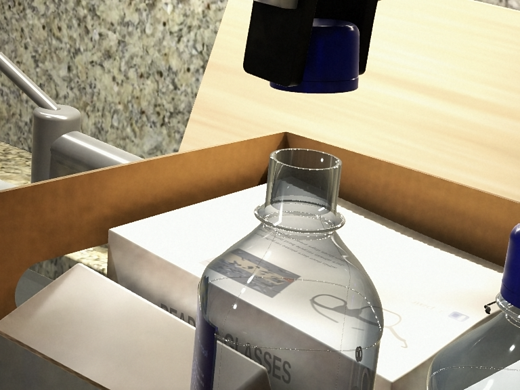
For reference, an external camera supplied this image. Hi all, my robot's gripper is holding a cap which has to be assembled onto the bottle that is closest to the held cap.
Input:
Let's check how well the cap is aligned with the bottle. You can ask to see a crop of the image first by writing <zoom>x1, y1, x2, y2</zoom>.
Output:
<zoom>240, 20, 450, 230</zoom>
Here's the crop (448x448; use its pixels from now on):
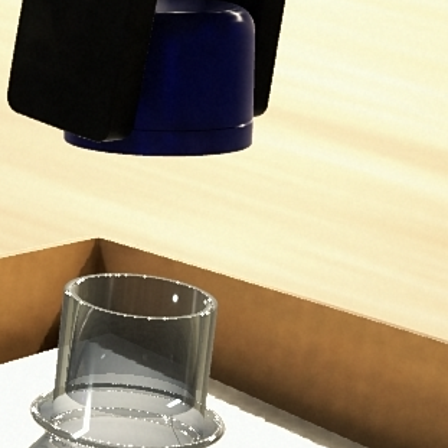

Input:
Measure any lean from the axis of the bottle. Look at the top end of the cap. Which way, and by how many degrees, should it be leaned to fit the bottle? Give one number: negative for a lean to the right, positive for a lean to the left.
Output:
-5°

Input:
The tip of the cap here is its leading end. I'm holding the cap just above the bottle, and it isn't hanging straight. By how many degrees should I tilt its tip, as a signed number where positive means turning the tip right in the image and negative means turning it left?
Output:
-5°

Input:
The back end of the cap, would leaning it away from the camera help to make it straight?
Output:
No

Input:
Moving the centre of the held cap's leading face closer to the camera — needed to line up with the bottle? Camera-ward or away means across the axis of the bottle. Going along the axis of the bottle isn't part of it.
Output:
Yes

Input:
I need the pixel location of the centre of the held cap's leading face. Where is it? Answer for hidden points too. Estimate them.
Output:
(157, 142)

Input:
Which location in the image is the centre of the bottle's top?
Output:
(140, 296)

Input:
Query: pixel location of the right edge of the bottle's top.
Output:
(218, 305)

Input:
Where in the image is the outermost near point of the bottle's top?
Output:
(138, 319)

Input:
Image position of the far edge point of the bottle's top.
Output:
(143, 274)

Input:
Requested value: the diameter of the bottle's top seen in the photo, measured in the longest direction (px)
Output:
155 px

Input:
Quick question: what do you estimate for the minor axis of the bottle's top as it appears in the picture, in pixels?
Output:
45 px

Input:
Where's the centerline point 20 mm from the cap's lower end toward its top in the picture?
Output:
(161, 18)

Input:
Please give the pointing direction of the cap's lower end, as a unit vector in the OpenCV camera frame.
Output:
[-0.02, 0.97, 0.23]

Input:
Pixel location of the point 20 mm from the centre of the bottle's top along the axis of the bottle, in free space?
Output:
(154, 177)

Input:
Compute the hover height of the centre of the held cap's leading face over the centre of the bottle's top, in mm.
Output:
24.9 mm

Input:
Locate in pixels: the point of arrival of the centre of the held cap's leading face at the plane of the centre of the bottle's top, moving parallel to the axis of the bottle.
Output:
(141, 289)
